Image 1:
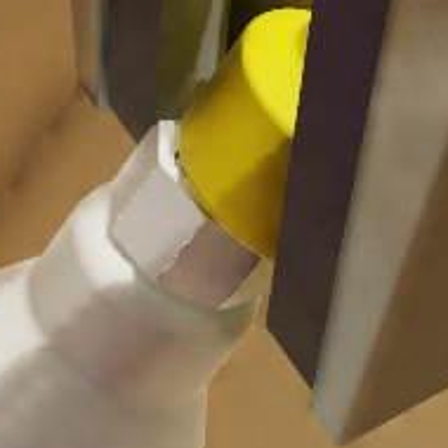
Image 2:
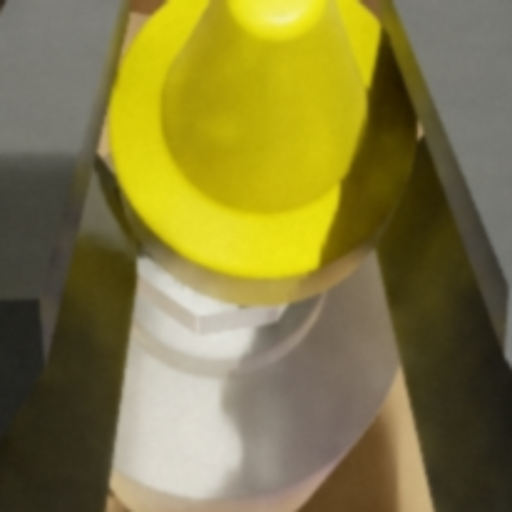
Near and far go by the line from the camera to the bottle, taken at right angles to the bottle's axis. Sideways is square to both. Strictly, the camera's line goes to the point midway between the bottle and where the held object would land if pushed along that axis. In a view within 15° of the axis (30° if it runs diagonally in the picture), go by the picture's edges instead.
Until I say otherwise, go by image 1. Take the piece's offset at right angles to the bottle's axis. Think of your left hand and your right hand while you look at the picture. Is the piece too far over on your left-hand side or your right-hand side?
It's too far over on the right-hand side.
